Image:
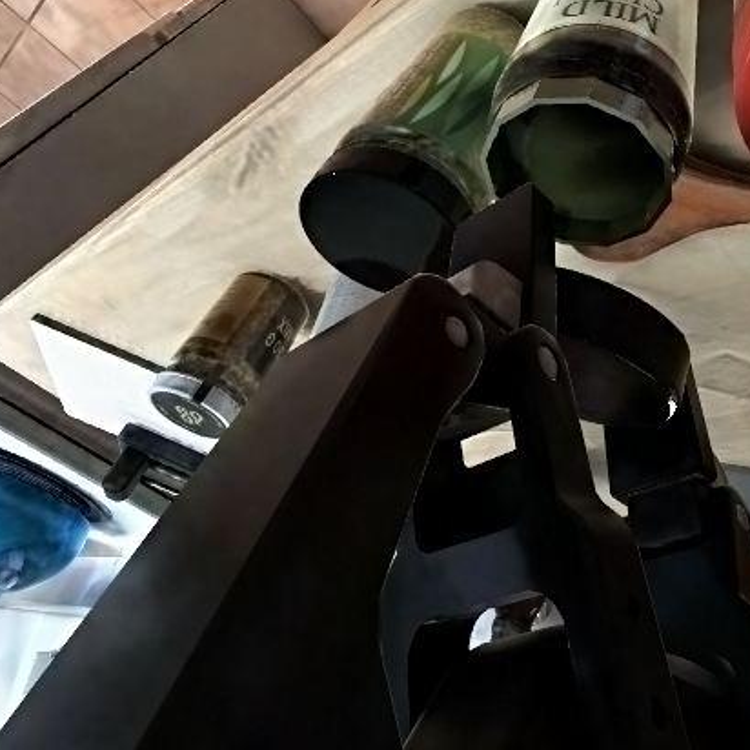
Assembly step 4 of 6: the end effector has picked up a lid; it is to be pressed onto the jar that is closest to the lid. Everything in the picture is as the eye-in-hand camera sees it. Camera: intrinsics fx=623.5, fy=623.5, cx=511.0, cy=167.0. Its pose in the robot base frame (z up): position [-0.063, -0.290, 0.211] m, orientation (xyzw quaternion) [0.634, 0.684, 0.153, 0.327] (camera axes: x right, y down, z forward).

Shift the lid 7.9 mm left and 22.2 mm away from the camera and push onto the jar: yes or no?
No. That move goes the wrong way. Swing the lid's rear end 5° right and 12° towards the camera, pivoting on its leading end. Move the lid 7.9 mm left and 22.2 mm towards the camera. Then push it straight on.
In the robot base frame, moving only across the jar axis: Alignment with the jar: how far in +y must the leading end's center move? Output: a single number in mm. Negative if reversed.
-5.2
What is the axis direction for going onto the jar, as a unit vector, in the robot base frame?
[0.00, 0.00, -1.00]
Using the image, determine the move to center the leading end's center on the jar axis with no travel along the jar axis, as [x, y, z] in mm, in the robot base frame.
[-22.9, -5.2, 0.0]
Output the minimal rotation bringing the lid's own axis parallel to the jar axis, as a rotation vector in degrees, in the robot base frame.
[-6, -11, 0]
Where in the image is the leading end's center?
(574, 326)
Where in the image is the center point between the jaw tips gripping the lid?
(577, 273)
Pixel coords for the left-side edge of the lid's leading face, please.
(469, 288)
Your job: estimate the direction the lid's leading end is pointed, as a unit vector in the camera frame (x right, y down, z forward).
[0.34, -0.74, 0.57]
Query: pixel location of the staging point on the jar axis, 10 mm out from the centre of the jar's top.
(564, 209)
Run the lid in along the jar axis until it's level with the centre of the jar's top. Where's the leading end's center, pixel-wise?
(590, 253)
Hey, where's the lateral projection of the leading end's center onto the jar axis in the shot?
(553, 249)
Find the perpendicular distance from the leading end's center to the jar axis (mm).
23.5 mm
